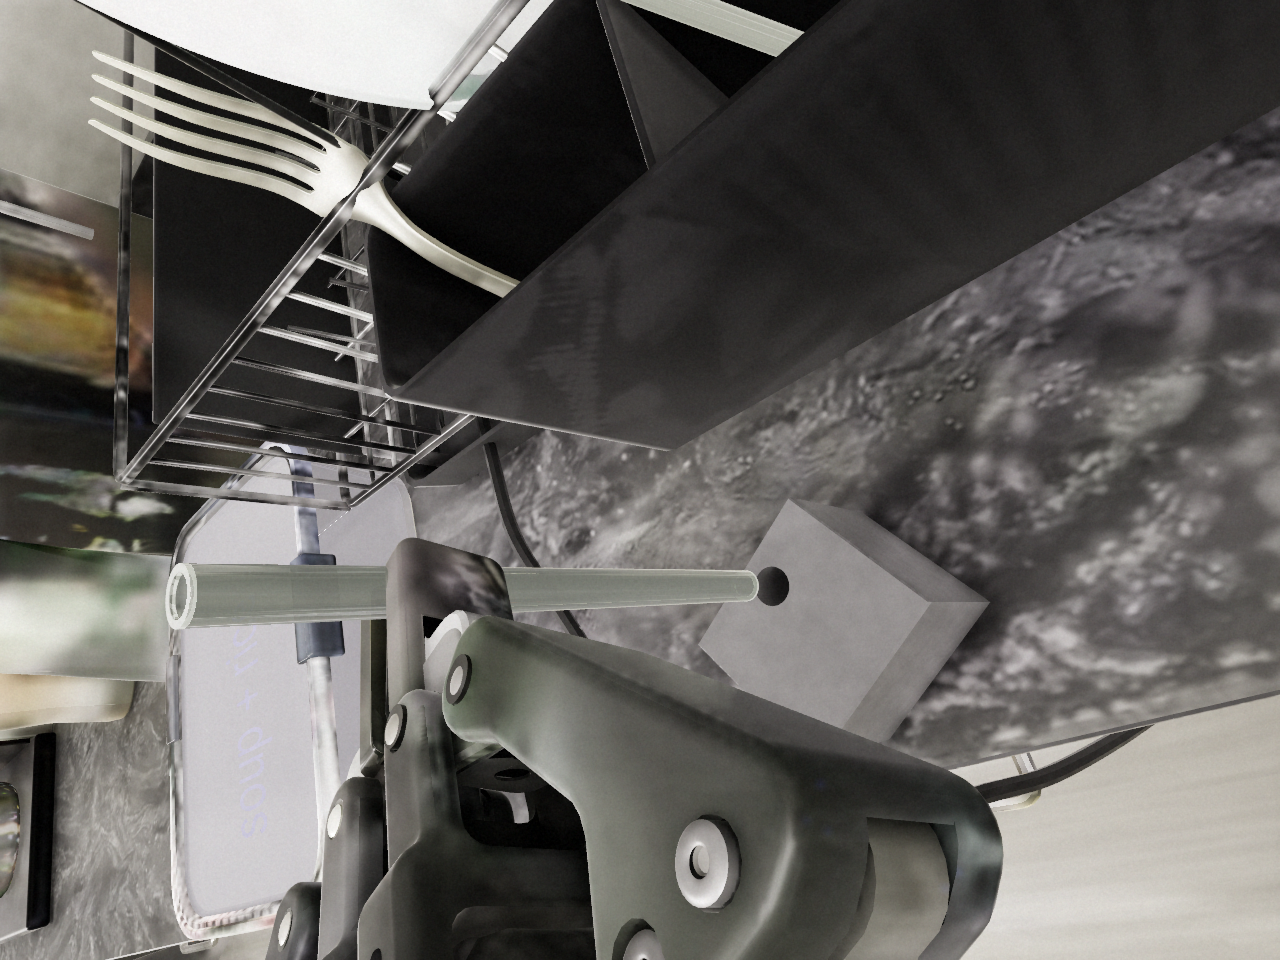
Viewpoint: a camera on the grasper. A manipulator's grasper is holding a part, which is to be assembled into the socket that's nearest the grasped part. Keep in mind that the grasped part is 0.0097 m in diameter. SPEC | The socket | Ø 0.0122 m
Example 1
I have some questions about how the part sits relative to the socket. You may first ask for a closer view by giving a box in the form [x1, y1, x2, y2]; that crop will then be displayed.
[630, 460, 810, 640]
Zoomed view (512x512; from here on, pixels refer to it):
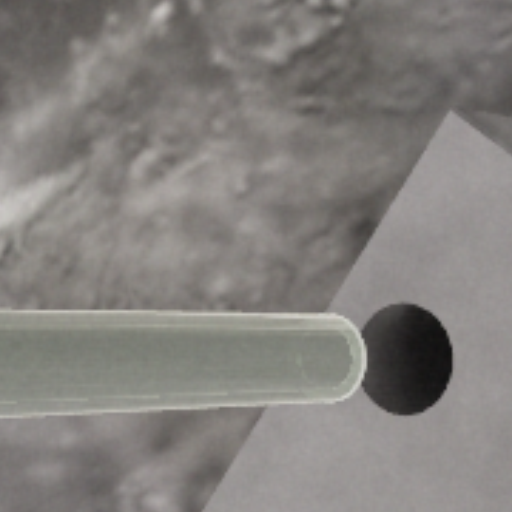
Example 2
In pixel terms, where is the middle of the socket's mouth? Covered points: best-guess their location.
(403, 359)
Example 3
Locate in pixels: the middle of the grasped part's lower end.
(328, 357)
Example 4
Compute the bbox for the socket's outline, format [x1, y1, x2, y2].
[355, 302, 453, 415]
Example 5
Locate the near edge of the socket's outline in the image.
(453, 360)
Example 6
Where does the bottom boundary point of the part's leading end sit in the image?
(328, 402)
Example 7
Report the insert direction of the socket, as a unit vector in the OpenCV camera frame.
[0.65, 0.12, 0.75]
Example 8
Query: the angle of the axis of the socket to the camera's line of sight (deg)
30.7 degrees
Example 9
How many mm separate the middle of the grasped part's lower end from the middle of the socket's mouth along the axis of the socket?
3 mm
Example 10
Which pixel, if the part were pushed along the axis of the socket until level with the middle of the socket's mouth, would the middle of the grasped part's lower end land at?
(340, 357)
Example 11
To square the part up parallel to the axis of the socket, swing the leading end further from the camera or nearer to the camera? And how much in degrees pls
Nearer, 1.2 degrees
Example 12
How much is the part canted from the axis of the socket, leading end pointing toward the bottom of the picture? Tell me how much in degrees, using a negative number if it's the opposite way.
-1.5
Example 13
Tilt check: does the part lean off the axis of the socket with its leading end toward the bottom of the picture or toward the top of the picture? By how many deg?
Up, 1.5 degrees
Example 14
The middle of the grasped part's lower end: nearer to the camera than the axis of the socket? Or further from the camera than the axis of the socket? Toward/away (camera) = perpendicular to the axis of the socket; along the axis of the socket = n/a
Further
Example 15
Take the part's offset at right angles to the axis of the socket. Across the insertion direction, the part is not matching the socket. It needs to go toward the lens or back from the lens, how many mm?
Toward the lens, 8 mm.
